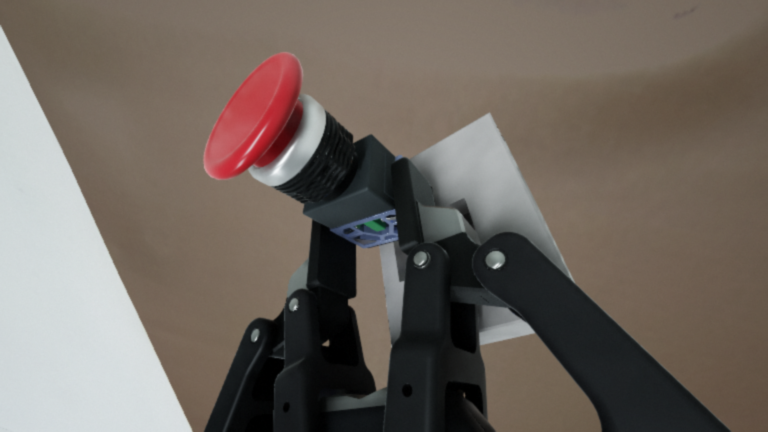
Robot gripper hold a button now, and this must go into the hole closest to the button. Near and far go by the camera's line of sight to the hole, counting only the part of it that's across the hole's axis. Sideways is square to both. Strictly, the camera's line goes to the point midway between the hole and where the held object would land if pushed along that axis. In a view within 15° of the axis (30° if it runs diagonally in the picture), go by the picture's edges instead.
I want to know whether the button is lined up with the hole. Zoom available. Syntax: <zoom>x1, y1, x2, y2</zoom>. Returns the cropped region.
<zoom>190, 50, 550, 410</zoom>
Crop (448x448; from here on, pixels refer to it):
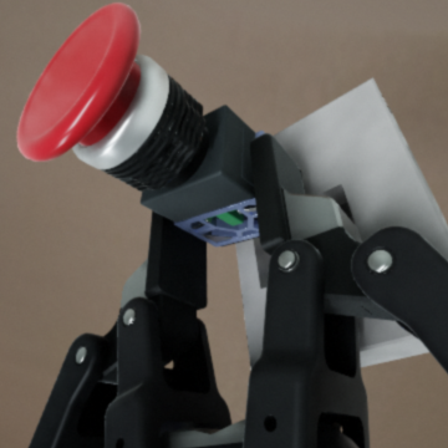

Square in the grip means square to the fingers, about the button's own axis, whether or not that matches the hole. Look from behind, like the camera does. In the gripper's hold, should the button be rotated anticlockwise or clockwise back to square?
It should be rotated anticlockwise by 9 degrees.

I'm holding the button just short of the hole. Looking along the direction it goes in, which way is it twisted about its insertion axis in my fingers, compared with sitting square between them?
Clockwise

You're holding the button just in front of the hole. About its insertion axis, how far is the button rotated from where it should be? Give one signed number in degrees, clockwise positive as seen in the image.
+10°

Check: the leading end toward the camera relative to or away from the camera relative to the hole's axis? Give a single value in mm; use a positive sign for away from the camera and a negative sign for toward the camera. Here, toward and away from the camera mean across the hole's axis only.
20

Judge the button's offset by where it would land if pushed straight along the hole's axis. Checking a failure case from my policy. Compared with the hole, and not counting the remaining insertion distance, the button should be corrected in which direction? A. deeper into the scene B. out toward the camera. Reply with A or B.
B

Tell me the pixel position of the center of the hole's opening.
[300, 237]

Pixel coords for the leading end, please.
[260, 210]

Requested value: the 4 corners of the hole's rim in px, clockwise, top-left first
[251, 226], [341, 183], [364, 251], [260, 289]

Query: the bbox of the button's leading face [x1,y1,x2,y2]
[221, 170, 305, 247]

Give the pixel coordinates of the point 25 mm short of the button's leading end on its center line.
[217, 179]

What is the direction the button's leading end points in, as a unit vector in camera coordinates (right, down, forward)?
[0.59, 0.39, 0.71]

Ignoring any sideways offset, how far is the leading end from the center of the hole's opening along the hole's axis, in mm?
1 mm

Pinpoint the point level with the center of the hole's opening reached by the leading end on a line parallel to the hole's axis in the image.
[262, 211]

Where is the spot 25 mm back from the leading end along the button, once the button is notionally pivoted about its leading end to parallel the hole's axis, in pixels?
[217, 180]

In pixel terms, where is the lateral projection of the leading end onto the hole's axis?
[298, 235]
